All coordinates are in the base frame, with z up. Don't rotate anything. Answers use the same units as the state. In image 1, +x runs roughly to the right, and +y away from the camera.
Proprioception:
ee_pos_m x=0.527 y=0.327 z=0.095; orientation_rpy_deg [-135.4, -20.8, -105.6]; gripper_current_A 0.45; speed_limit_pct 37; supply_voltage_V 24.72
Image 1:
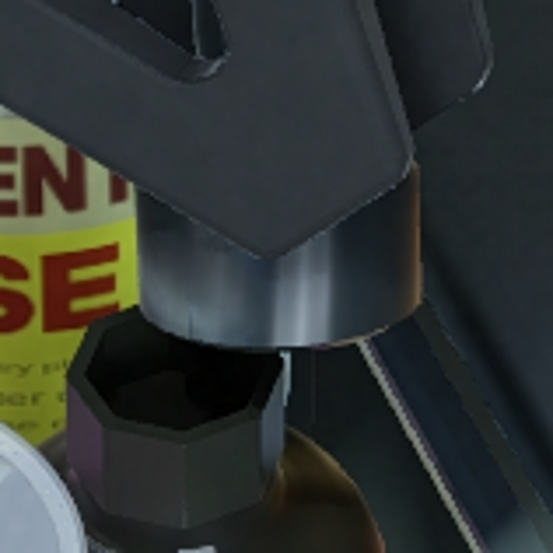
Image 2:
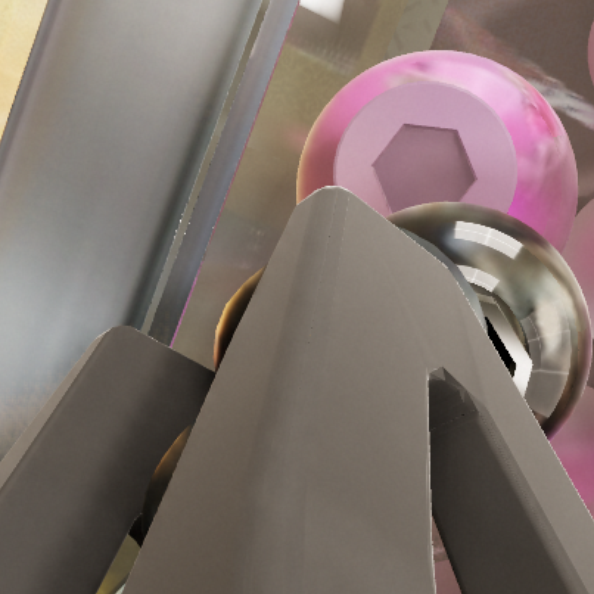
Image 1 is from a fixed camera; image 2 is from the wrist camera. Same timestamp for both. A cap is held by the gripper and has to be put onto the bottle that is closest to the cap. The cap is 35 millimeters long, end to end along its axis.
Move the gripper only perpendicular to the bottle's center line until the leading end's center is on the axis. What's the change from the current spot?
x=-0.008 y=-0.001 z=0.000

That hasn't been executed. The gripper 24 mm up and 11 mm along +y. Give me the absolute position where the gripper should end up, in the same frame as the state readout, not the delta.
x=0.527 y=0.338 z=0.119
